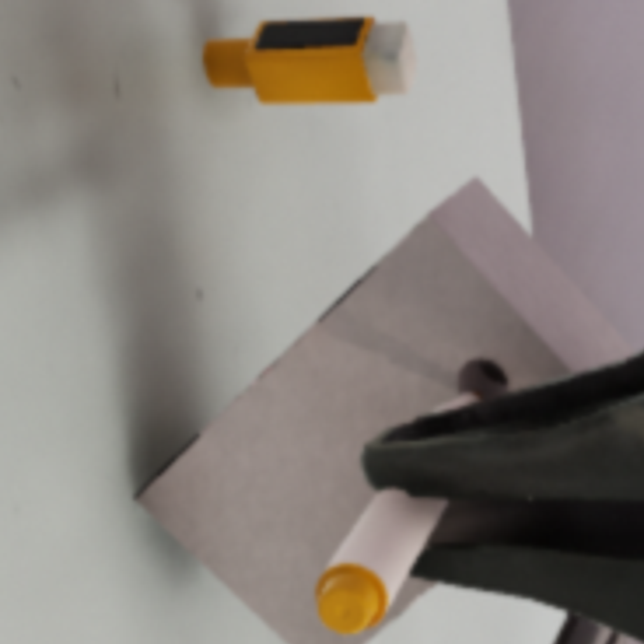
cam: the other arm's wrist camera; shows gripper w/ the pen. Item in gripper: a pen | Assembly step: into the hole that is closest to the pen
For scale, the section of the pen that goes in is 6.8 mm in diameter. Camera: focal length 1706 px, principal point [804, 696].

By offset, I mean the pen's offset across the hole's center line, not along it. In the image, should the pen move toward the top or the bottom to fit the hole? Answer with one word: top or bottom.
top

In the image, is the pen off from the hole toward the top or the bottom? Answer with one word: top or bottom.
bottom

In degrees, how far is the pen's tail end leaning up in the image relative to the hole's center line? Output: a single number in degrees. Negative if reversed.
0.0

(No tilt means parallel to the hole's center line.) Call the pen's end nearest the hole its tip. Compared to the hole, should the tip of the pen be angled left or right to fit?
Right.

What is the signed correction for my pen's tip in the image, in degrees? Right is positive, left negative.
3.2°
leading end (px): [476, 396]
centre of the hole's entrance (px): [482, 384]
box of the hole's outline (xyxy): [457, 358, 508, 409]
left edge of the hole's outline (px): [457, 383]
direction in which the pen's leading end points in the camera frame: [0.02, -0.46, 0.89]
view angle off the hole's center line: 22.7 deg
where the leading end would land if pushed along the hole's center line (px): [477, 395]
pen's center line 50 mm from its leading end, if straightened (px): [391, 501]
